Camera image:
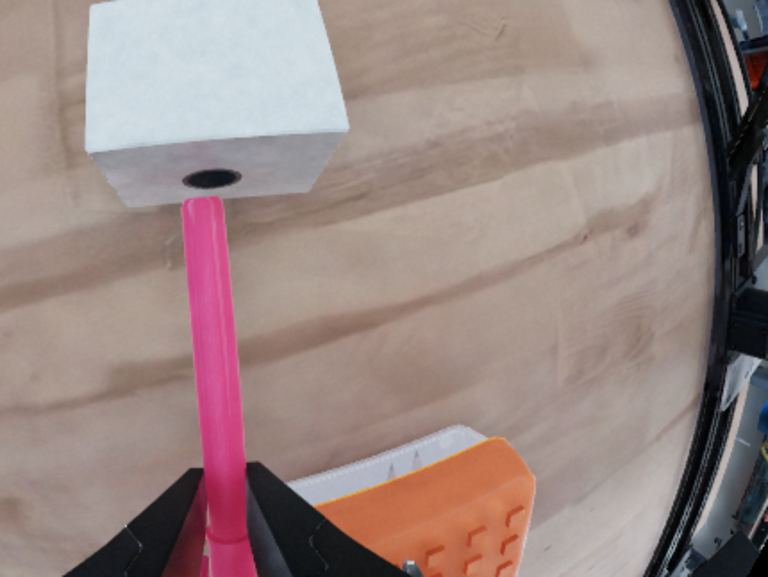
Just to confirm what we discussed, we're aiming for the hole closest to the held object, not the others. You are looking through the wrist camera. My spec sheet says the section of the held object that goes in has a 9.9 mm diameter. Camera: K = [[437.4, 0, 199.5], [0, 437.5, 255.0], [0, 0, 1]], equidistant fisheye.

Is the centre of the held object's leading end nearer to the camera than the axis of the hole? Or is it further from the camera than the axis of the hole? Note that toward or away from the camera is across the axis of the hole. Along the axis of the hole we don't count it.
nearer
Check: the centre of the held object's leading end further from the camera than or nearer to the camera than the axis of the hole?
nearer
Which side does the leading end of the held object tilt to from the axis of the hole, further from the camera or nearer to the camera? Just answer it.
nearer
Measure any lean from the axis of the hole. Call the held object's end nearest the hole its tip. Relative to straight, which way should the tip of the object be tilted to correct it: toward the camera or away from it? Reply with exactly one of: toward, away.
away
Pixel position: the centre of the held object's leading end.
(201, 198)
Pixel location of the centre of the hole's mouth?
(212, 179)
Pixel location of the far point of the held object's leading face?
(202, 200)
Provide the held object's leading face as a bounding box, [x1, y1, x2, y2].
[180, 195, 222, 201]
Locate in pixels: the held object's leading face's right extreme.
(222, 196)
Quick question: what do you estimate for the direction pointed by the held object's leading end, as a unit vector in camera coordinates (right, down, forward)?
[-0.09, -1.00, -0.02]
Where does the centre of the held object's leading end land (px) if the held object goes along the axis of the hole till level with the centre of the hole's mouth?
(199, 171)
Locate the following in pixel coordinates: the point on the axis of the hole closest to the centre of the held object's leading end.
(214, 205)
